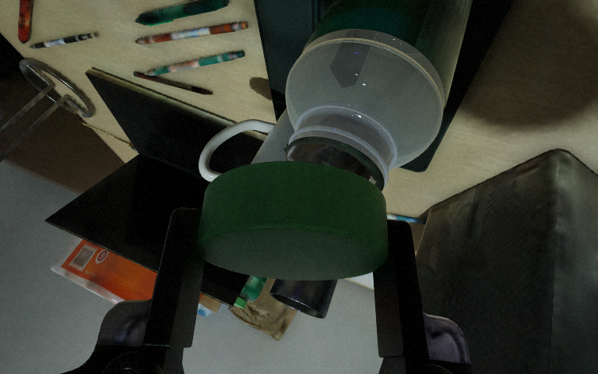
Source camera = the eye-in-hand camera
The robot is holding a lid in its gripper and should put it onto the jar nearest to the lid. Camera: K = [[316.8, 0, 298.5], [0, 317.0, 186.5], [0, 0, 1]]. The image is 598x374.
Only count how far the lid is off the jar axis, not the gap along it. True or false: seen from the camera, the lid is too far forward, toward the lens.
True
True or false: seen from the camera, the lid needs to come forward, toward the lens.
False
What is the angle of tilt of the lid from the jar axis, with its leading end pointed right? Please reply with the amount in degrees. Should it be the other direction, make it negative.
-20
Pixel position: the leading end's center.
(295, 208)
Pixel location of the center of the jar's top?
(331, 173)
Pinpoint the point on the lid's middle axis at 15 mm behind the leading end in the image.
(292, 250)
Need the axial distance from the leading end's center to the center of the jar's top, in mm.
34.8 mm
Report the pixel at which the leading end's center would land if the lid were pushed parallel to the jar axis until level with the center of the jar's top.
(329, 133)
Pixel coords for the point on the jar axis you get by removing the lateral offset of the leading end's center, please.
(303, 239)
